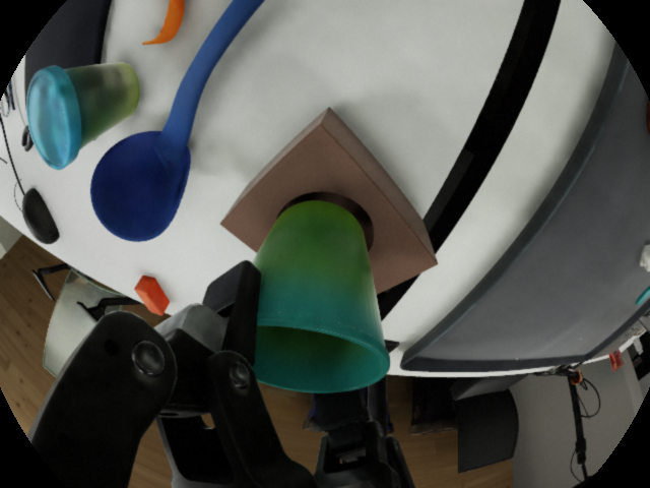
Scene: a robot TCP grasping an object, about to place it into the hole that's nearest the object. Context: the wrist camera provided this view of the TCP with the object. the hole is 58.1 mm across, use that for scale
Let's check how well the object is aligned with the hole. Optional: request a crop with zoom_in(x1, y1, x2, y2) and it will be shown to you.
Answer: zoom_in(200, 150, 470, 420)
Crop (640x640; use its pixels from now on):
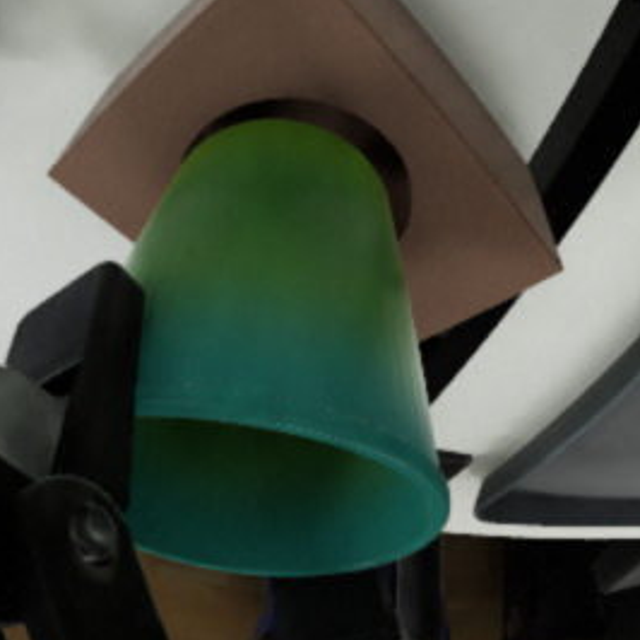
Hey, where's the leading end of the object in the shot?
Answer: [280, 209]
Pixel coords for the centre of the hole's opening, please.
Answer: [293, 202]
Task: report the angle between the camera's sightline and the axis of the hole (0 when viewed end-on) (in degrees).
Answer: 39.4 deg
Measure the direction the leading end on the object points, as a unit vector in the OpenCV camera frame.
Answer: [0.08, -0.64, 0.77]
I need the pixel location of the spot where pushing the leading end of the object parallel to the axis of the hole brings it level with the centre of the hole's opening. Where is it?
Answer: [281, 201]
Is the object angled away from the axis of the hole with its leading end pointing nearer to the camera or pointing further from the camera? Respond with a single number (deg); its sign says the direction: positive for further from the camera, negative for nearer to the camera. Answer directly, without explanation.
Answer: 1.3
